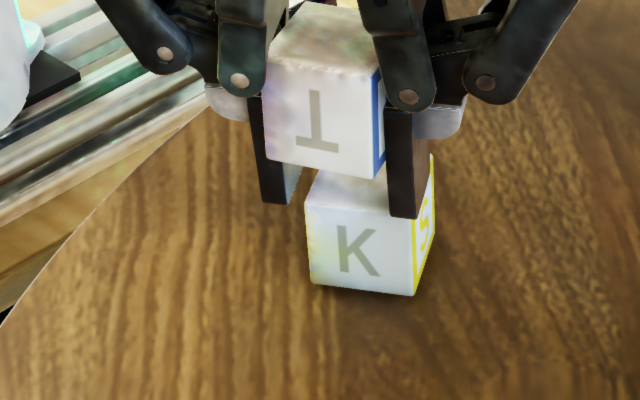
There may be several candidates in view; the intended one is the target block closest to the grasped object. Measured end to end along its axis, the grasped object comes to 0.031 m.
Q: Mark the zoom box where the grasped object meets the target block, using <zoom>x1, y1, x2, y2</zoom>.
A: <zoom>200, 0, 580, 380</zoom>
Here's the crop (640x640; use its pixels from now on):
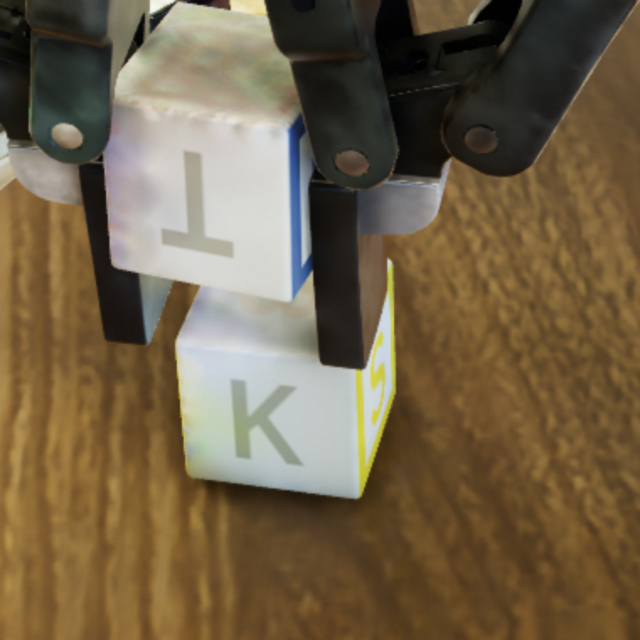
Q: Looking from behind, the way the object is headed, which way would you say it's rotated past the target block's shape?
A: Clockwise.
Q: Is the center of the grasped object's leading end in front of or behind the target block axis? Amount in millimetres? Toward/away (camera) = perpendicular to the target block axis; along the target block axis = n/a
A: 9.0 mm in front
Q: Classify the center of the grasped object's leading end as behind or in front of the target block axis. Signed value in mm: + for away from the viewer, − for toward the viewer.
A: -9.0
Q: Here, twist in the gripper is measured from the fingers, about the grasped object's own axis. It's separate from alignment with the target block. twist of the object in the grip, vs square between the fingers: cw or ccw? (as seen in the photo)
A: cw
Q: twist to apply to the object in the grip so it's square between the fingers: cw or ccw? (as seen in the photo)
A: ccw
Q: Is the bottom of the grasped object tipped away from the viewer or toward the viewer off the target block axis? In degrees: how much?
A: 0°
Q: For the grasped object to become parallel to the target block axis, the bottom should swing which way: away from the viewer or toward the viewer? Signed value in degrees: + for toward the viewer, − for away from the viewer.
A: 0
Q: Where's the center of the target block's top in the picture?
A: (285, 297)
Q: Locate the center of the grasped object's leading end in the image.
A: (236, 234)
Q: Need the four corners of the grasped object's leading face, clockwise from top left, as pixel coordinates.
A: (185, 167), (360, 200), (291, 307), (109, 269)
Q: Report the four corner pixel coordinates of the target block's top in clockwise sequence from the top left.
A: (219, 237), (394, 255), (356, 362), (172, 341)
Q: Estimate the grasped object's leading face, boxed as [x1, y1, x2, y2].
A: [109, 167, 360, 307]
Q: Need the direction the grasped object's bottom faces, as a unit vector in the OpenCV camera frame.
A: [0.04, 0.80, 0.60]
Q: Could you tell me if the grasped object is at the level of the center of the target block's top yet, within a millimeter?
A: No
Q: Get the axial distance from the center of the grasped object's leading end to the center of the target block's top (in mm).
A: 18.9
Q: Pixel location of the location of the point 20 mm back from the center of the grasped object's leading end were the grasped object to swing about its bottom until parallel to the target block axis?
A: (230, 123)
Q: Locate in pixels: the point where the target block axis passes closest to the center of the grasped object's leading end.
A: (281, 199)
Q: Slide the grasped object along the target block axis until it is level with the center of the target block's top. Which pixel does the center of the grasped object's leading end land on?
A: (242, 333)
